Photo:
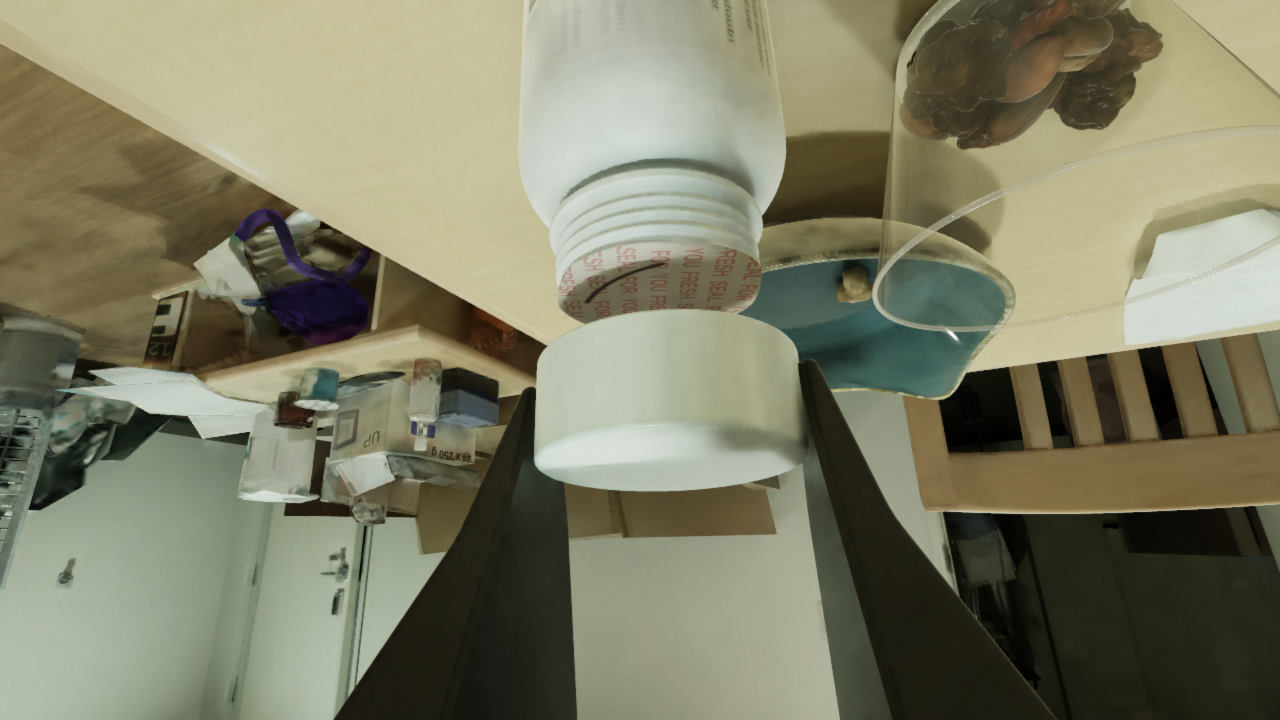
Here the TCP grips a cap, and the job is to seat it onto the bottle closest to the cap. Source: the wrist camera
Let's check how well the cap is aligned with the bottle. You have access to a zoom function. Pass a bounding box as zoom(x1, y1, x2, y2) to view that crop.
zoom(420, 160, 870, 610)
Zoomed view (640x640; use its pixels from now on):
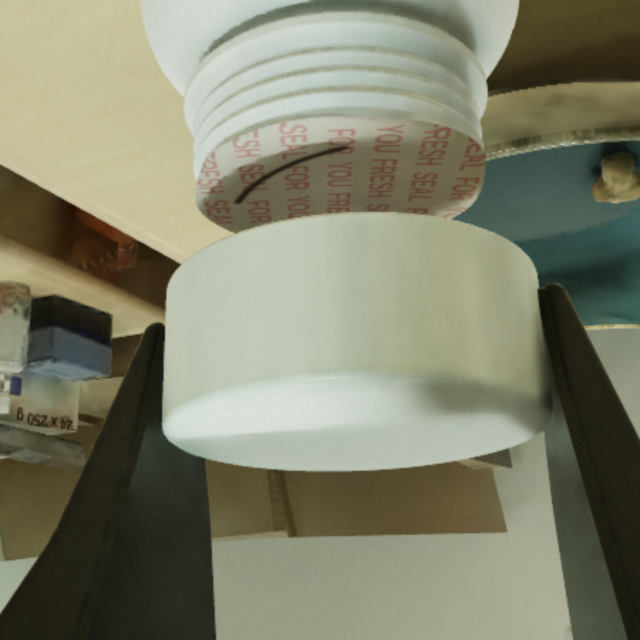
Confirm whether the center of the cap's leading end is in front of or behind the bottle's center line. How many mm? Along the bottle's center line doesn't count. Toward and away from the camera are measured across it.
Behind, 1.7 mm
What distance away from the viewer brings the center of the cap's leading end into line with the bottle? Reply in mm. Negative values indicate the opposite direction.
-1.7
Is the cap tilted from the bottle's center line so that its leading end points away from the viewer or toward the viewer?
Away
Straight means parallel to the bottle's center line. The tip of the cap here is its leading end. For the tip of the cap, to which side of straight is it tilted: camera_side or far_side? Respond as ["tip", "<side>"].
["tip", "far_side"]
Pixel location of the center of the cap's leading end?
(350, 297)
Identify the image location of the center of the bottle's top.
(342, 195)
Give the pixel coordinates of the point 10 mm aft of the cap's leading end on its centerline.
(354, 376)
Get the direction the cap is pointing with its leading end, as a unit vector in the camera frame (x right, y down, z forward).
[-0.03, -0.92, 0.40]
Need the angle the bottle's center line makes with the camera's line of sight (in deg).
65°
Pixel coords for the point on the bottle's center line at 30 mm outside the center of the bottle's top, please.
(355, 436)
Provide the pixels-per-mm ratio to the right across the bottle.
8.0
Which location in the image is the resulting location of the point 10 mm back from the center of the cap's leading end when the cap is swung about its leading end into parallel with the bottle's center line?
(354, 378)
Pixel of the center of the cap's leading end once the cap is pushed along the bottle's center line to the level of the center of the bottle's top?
(345, 201)
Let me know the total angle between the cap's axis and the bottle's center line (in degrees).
5°
